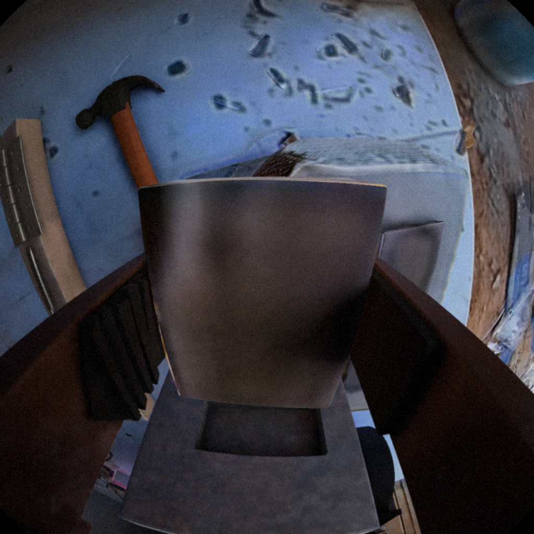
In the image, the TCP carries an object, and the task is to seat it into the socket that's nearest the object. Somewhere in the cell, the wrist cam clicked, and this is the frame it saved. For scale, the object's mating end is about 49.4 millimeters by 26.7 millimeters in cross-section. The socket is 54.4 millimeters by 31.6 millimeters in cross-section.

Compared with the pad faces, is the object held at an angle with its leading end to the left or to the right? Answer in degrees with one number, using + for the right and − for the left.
-1
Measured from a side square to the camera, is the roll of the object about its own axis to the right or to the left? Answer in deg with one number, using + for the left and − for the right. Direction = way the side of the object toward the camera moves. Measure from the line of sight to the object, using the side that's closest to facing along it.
2
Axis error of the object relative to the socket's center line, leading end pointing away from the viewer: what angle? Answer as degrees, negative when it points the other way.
-1
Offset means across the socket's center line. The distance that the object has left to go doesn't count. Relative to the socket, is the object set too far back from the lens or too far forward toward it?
Too far back from the lens, 1.7 mm.
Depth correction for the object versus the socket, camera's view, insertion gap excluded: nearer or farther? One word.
nearer
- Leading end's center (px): [256, 380]
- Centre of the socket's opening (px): [261, 426]
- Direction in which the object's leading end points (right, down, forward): [-0.04, 0.92, 0.39]
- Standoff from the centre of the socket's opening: 30.9 mm
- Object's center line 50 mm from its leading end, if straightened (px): [257, 243]
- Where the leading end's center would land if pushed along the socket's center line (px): [256, 422]
